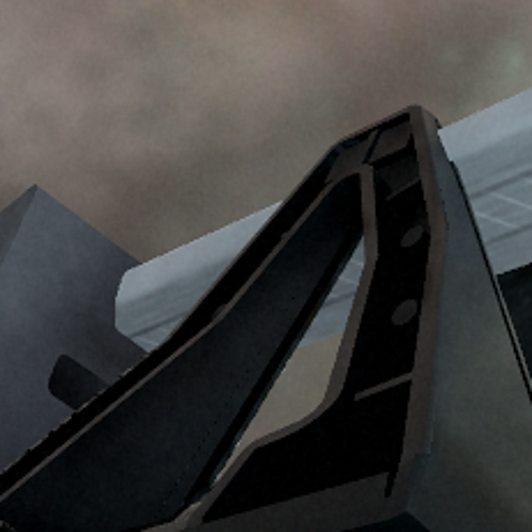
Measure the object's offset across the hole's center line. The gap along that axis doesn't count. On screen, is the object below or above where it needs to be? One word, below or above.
above
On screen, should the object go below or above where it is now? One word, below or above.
below
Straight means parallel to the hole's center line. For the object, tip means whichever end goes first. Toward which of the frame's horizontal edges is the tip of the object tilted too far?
Toward the top edge
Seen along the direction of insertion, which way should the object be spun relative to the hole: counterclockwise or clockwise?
It should be spun clockwise.
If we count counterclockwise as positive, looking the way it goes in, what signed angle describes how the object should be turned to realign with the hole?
-5°
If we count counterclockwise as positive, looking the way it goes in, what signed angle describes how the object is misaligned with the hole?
5°
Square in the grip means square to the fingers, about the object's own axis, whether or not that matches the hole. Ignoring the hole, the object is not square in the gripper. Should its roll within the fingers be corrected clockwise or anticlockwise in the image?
Clockwise
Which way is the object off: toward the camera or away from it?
Away from the camera, 5 mm.
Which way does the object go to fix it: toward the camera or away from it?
Toward the camera, 5 mm.
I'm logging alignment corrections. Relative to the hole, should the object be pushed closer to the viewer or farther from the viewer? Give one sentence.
It should be pushed closer to the viewer.
